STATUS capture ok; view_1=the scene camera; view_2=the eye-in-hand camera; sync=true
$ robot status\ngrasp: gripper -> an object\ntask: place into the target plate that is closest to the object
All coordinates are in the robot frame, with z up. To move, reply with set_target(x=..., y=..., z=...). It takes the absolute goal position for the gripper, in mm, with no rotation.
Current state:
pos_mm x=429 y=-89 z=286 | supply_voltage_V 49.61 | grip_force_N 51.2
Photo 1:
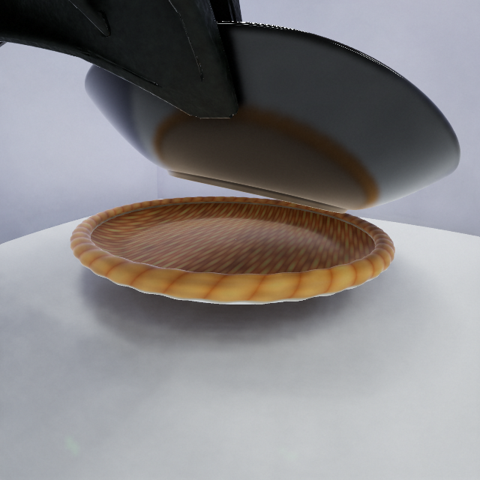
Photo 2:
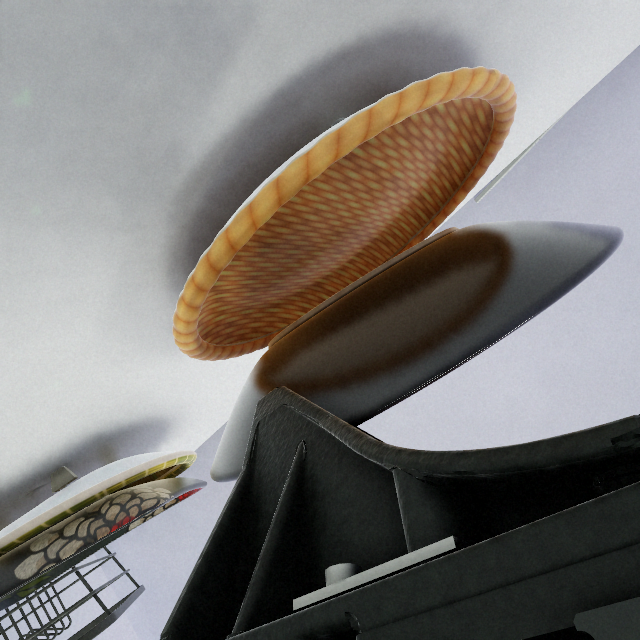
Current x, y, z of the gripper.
x=429 y=-89 z=286
